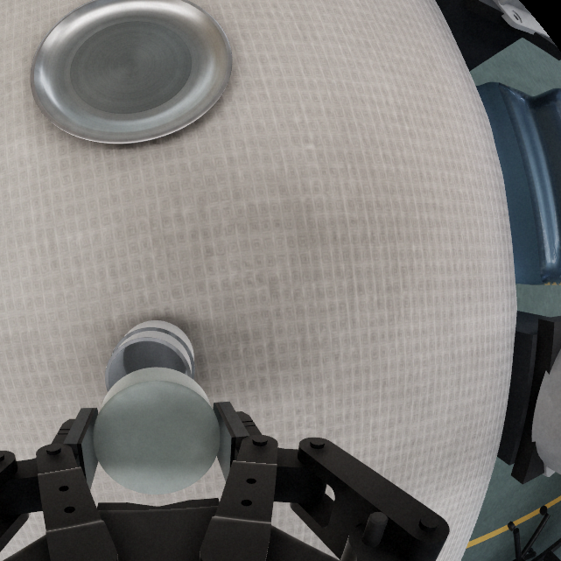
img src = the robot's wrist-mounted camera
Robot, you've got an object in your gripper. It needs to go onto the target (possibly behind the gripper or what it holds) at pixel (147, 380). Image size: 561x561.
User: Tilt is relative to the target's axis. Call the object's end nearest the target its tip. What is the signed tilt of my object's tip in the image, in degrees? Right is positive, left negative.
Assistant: -5°
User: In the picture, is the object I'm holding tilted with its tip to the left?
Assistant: Yes
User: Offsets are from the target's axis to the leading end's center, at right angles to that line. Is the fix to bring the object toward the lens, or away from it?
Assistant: Toward the lens, 10 mm.
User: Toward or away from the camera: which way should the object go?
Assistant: Toward the camera
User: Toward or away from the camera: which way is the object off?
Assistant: Away from the camera
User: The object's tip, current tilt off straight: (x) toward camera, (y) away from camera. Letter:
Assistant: y
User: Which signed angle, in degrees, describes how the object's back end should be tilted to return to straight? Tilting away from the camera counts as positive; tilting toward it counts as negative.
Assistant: +2°
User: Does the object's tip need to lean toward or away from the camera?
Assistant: It needs to lean toward the camera.
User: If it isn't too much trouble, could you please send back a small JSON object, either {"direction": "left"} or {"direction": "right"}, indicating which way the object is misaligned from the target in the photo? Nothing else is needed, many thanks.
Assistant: {"direction": "right"}
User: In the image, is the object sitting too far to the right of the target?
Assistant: Yes
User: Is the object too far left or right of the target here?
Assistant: right
